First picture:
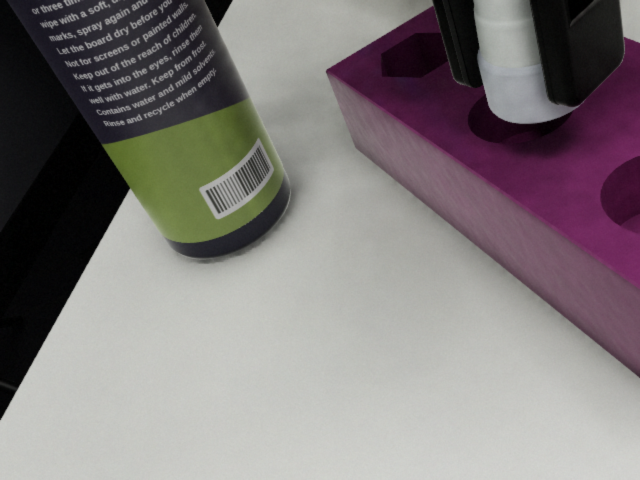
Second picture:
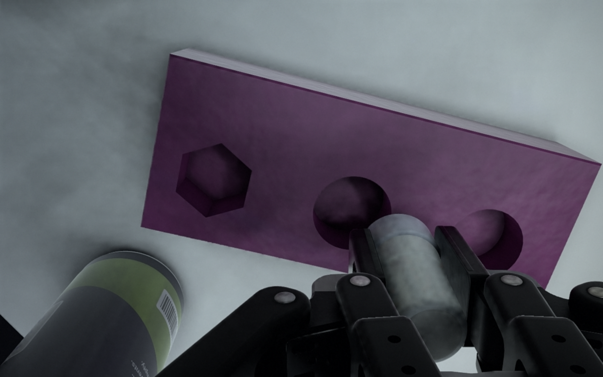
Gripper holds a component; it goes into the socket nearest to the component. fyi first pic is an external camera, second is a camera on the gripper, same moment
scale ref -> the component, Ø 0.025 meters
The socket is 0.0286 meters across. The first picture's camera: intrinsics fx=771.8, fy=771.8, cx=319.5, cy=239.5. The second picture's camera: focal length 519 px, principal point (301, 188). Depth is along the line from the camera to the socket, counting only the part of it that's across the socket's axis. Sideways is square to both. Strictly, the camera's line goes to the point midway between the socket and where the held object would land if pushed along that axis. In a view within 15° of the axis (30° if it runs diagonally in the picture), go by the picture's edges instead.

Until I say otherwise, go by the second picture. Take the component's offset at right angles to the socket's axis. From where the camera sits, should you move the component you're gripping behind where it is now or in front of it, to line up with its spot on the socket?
In front
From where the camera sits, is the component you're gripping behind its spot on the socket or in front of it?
Behind
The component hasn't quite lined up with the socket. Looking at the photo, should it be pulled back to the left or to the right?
It should be pulled back to the left.
